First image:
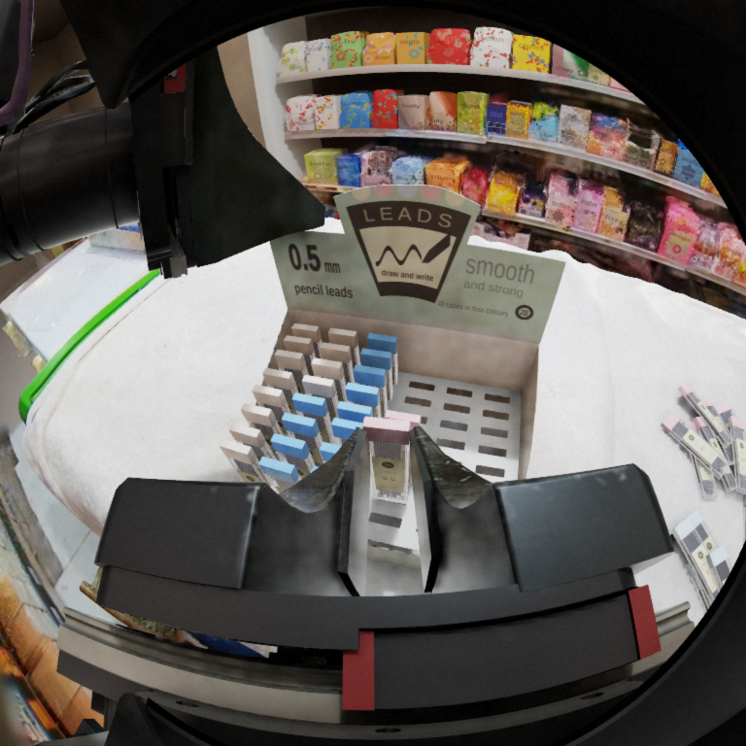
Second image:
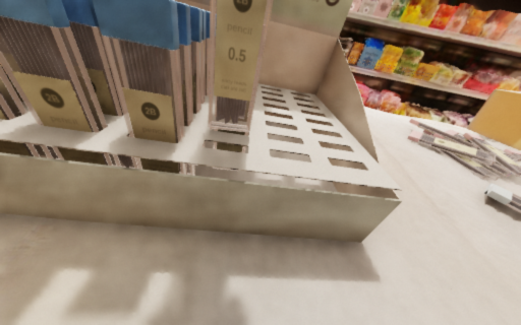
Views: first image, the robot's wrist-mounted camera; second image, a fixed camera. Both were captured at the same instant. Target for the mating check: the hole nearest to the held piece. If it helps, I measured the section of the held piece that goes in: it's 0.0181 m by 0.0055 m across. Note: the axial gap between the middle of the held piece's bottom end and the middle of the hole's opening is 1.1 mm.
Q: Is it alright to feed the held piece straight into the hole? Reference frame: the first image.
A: No. Turn the held piece 5° clockwise, as seen from its top. Then slide it straight in.

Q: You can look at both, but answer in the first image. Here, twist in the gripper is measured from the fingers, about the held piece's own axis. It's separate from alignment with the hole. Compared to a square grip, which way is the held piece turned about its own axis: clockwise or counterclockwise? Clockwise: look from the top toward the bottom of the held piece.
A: clockwise

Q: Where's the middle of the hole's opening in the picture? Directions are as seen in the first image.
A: (391, 497)

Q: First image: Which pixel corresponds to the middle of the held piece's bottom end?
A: (390, 496)

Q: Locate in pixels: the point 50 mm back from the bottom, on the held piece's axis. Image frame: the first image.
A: (388, 453)

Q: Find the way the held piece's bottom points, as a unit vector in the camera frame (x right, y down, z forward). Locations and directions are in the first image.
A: [0.06, 0.66, 0.75]

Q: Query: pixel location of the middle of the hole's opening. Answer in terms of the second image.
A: (230, 129)

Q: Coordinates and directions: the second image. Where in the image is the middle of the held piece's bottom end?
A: (229, 127)

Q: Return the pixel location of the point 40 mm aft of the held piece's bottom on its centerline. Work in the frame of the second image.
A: (240, 14)

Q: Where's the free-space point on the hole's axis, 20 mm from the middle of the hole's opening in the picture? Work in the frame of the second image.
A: (234, 84)

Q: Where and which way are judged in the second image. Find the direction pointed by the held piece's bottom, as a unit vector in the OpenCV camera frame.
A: [-0.20, 0.77, 0.61]

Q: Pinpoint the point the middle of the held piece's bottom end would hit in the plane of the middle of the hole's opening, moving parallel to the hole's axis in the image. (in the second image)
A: (229, 130)

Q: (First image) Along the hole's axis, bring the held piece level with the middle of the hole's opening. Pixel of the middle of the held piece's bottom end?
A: (391, 497)
